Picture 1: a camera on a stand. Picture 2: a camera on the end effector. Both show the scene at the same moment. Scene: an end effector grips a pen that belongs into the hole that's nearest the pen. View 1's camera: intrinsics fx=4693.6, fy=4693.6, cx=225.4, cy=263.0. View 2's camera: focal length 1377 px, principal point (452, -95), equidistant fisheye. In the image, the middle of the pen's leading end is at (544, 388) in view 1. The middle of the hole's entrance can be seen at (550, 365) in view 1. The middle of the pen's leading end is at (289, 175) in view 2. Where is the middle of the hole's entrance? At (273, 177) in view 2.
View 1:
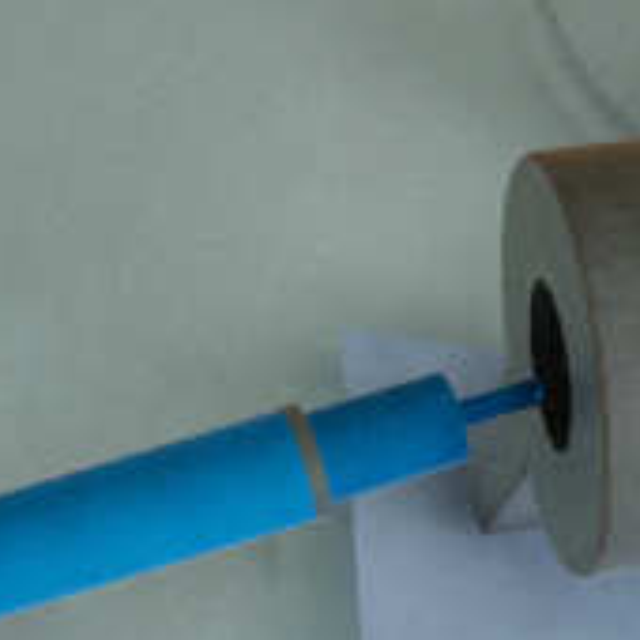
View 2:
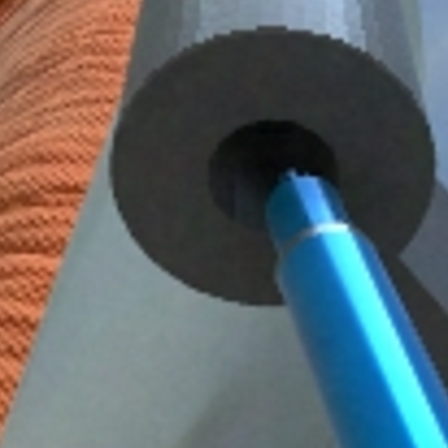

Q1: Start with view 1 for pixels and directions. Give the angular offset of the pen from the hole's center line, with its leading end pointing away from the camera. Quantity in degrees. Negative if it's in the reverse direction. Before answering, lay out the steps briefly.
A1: If it were straight, the pen would be seen about 78° from end-on
It's seen about 78° from end-on
Its back end leans 78 - 78 = 0°
=> 0

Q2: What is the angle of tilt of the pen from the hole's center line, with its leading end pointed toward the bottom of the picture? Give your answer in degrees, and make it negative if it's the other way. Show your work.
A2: Leading end at (544, 388)
50 mm back along its center line: (41, 542)
If it were straight, that would be at (22, 455)
The difference has a component of 89.4 px toward the bottom of the picture
At about 10.74 px/mm, that's 89.4 / 10.74 = 8.3 mm
Its back end leans asin(8.3 / 50) = 10° that way, so its leading end points toward the top of the picture
=> -10

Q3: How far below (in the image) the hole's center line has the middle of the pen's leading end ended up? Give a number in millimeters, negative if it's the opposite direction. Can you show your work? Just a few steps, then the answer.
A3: Leading end at (544, 388), hole at (550, 365)
Gap along the axis ≈ 0.8 mm
Pushed straight in, it lands at (552, 387)
Its miss has a component of 21.9 px toward the bottom of the picture
Scale that way ≈ 10.56 px/mm
Offset = 21.9 / 10.56 = 2.1 mm
=> +2.1
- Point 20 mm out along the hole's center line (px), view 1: (343, 392)
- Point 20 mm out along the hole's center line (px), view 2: (276, 267)
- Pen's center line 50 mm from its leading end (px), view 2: (386, 408)
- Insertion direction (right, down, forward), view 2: [-0.13, -0.32, 0.94]
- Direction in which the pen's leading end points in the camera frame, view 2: [-0.28, -0.26, 0.92]
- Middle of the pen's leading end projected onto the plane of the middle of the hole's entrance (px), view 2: (288, 172)

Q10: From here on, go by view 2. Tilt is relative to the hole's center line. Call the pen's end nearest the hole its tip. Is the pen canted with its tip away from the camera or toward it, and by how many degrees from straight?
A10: Tip away from the camera, 4°
